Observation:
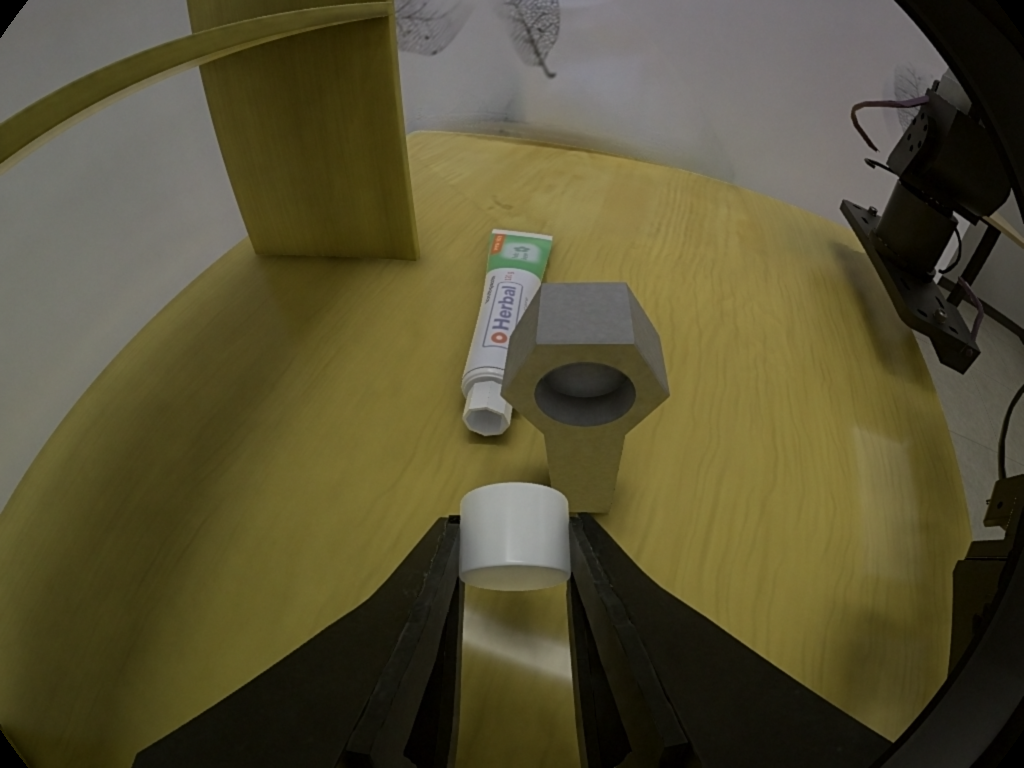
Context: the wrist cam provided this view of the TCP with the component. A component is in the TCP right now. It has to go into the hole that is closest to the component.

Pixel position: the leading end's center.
(514, 505)
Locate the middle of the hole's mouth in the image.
(585, 397)
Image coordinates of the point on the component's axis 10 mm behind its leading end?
(514, 545)
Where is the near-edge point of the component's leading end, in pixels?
(512, 481)
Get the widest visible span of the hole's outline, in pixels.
101 px
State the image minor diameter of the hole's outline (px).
64 px
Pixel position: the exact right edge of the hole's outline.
(635, 400)
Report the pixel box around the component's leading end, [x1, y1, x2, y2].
[460, 481, 567, 524]
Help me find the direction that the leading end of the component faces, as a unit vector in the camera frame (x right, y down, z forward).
[0.00, -0.76, 0.65]
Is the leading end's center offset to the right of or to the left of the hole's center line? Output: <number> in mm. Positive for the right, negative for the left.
-15.7
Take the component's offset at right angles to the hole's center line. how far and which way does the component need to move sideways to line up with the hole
15.7 mm right
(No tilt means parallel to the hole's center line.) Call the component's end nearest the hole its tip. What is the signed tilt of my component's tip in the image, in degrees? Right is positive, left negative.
-6°
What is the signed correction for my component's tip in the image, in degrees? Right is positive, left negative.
6°
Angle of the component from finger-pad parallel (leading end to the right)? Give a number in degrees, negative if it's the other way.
0
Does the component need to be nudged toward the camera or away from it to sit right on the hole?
Toward it
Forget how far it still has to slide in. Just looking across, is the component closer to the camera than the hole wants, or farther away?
farther away
